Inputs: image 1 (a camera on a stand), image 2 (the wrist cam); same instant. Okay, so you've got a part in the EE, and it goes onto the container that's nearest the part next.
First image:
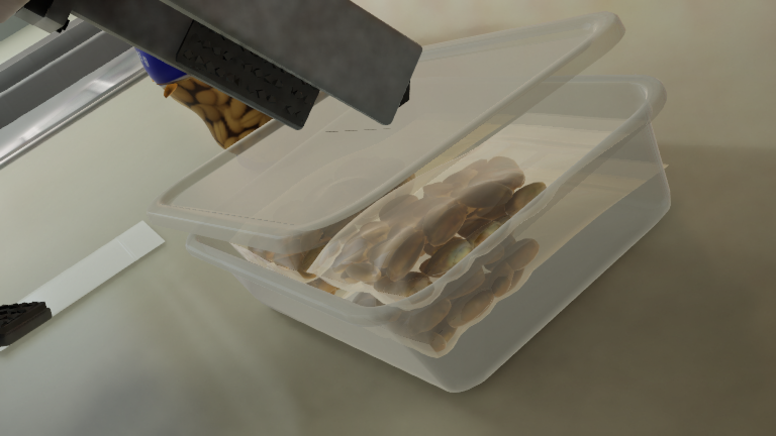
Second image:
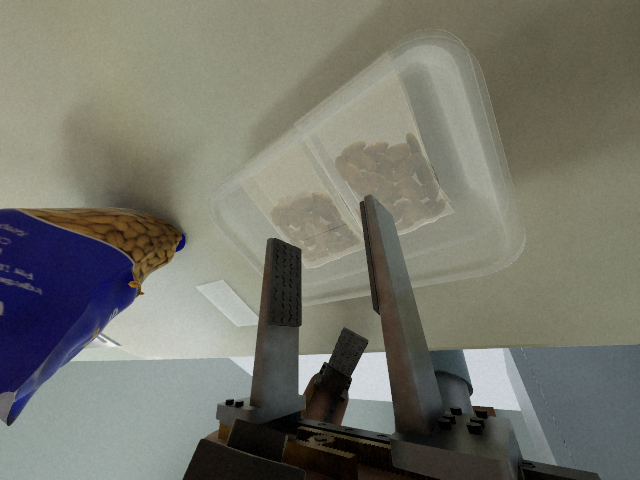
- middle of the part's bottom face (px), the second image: x=336, y=226
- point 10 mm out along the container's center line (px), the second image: x=340, y=215
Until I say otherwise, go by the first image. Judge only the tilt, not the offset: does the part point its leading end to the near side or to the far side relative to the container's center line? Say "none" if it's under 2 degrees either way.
near side
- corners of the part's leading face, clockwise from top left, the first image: x=136, y=220, x=375, y=64, x=660, y=14, x=318, y=262
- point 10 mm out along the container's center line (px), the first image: x=376, y=144
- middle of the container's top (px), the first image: x=390, y=169
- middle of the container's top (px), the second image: x=342, y=207
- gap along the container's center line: 15.7 mm
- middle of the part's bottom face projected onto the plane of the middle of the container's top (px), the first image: x=378, y=174
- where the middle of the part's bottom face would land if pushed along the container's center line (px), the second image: x=340, y=213
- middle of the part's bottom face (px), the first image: x=355, y=134
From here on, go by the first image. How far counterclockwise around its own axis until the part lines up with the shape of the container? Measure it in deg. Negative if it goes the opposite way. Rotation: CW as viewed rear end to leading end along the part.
0
